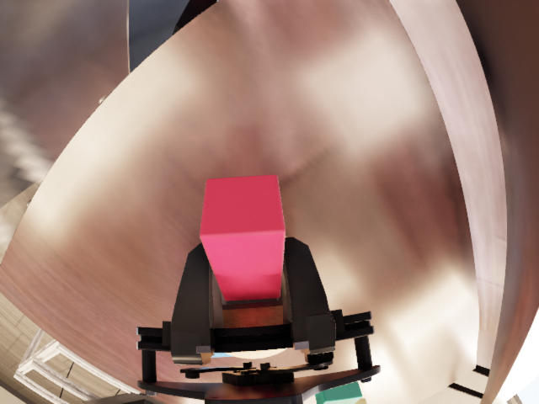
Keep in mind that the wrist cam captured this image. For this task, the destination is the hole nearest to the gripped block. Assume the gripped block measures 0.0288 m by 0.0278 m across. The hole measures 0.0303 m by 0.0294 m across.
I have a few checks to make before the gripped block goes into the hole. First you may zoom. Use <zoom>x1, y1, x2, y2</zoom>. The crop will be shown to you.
<zoom>160, 160, 370, 370</zoom>
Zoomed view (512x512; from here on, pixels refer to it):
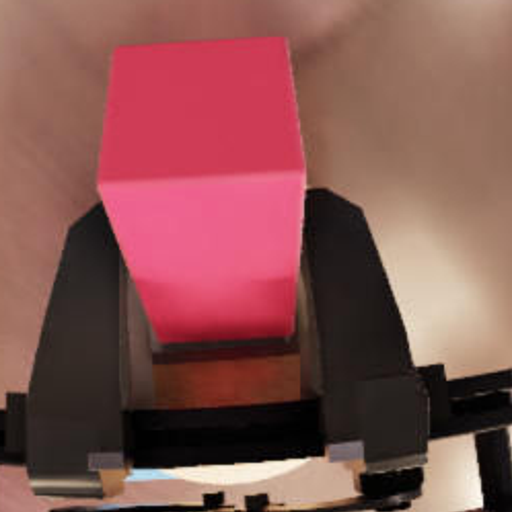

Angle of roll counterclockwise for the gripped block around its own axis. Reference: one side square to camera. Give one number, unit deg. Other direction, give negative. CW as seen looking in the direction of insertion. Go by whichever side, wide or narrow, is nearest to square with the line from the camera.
-5

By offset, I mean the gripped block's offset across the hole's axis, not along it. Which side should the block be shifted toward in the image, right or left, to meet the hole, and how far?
Left, 2.0 mm

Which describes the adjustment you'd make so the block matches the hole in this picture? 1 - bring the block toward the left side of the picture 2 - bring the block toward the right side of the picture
1

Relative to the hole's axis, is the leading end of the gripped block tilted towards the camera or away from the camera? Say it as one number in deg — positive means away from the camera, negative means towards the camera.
5
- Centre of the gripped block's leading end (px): [222, 284]
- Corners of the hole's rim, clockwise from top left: [149, 242], [275, 232], [289, 342], [148, 353]
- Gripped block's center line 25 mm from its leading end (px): [214, 227]
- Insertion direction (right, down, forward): [0.03, 0.73, 0.69]
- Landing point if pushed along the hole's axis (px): [224, 291]
